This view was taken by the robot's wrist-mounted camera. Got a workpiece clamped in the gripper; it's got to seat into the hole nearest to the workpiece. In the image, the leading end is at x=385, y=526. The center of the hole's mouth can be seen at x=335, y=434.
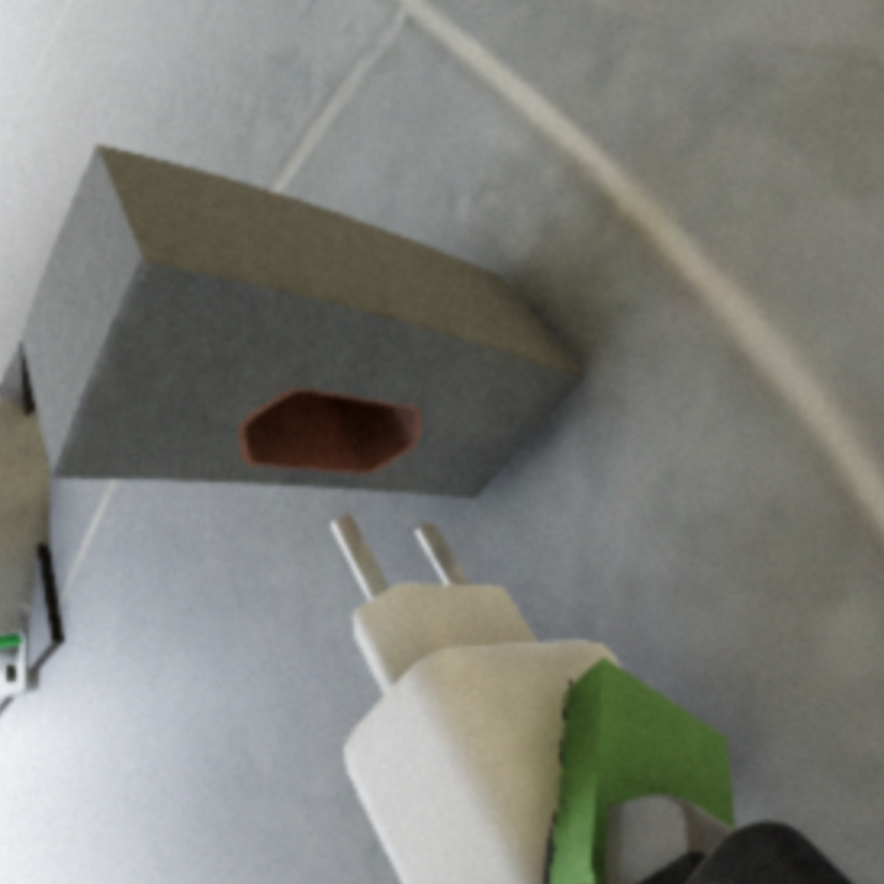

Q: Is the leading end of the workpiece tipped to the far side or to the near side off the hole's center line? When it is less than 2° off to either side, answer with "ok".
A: Far side
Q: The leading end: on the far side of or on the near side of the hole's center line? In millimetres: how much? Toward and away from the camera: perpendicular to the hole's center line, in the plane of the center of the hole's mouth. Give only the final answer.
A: Far side, 13.6 mm
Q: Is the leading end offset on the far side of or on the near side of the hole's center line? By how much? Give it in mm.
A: Far side, 13.6 mm
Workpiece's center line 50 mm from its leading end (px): x=533, y=791
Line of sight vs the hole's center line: 52.9°
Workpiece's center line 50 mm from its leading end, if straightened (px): x=537, y=792
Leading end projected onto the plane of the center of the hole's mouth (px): x=357, y=476
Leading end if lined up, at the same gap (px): x=366, y=487
